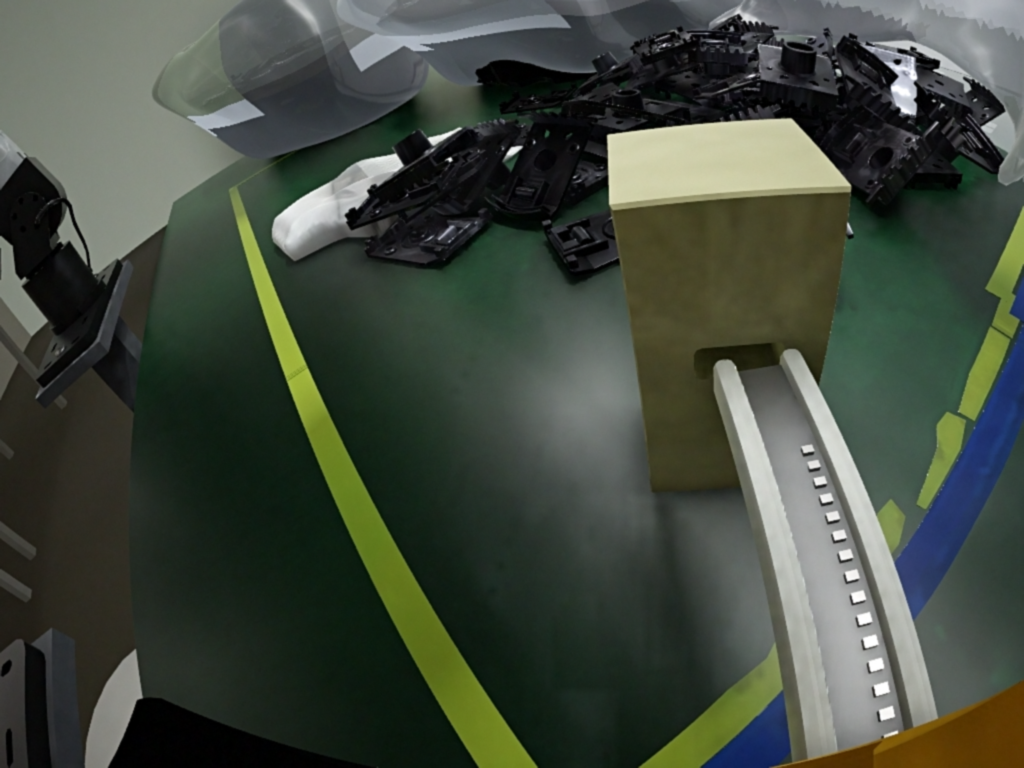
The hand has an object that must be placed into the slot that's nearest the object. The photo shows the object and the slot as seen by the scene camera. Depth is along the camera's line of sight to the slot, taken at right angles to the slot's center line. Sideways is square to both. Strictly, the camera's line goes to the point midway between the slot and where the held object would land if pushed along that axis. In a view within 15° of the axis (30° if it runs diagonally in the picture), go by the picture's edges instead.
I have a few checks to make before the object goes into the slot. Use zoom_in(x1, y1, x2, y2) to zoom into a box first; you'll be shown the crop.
zoom_in(550, 210, 1010, 670)
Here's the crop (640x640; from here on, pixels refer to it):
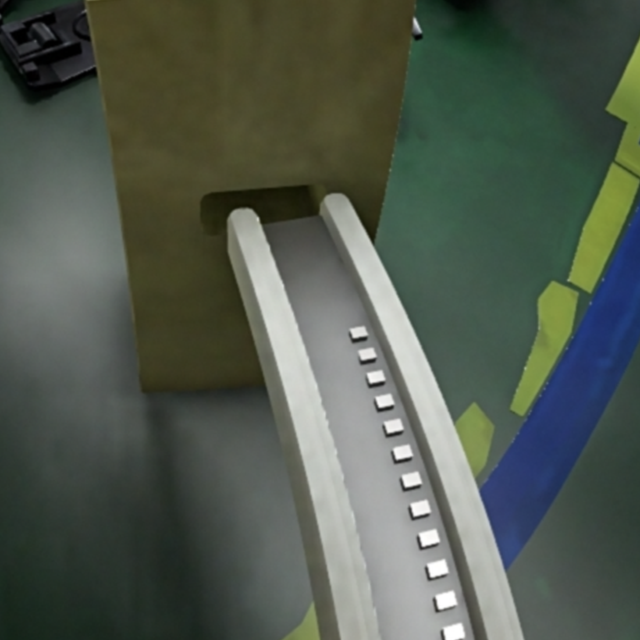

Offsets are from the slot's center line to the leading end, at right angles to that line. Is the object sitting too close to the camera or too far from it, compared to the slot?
Too close

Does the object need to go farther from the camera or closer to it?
Farther from the camera, by 1 mm.

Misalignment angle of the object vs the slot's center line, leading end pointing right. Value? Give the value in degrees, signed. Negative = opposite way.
-7

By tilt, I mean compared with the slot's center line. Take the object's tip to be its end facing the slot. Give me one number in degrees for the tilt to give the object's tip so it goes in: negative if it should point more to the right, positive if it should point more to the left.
-7°

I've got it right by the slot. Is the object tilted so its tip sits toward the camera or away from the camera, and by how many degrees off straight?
Tip away from the camera, 4°

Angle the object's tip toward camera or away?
toward

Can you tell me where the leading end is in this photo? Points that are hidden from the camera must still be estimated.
(285, 218)

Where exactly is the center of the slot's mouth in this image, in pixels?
(263, 210)

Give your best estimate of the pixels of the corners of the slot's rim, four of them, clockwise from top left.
(199, 193), (327, 183), (321, 227), (200, 236)

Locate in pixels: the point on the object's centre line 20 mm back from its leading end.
(335, 346)

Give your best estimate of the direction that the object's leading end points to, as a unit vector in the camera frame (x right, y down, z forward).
[0.08, -0.65, 0.75]

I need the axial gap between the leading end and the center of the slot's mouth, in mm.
3

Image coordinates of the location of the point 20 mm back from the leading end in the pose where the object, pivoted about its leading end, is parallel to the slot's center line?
(315, 360)

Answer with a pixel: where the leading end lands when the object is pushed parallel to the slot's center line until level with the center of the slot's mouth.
(281, 201)
